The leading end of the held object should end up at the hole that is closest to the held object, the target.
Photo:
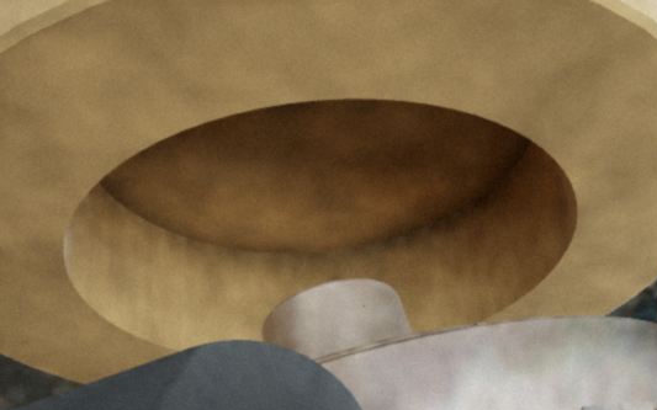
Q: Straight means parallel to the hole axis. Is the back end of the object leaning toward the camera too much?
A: Yes

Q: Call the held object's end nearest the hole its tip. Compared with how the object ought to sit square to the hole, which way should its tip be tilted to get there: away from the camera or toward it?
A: Toward it

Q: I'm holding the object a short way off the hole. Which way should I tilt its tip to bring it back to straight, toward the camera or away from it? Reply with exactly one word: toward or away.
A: toward

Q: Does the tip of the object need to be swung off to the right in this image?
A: Yes.

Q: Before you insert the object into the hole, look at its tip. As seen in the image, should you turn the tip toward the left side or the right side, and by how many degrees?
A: The right side, 9 degrees

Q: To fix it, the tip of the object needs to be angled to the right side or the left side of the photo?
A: It needs to be angled to the right side.

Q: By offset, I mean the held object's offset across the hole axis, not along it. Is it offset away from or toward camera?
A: Toward

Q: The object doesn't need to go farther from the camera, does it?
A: Yes, it does.
